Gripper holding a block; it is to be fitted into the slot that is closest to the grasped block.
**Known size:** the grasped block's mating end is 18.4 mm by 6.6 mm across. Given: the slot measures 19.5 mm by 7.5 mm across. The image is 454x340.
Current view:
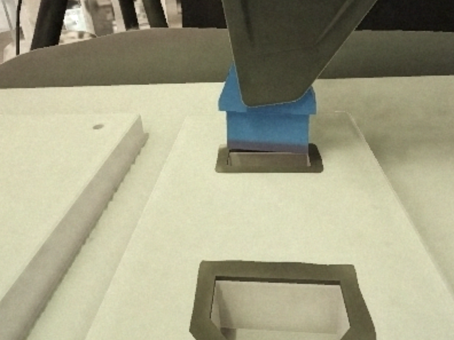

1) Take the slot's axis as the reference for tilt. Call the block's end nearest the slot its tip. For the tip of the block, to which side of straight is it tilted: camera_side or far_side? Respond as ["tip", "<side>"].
["tip", "camera_side"]
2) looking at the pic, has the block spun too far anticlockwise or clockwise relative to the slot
clockwise
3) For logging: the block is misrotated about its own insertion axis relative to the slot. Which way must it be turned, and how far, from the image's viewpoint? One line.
counterclockwise 8 degrees
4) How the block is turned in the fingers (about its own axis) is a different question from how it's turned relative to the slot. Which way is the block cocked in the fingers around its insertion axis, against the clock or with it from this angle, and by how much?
With the clock, 7°
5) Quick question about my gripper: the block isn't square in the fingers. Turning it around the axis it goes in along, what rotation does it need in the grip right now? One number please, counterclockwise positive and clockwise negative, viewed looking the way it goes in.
7°
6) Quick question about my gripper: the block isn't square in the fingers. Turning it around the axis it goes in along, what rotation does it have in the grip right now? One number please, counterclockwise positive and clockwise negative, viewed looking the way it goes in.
-7°
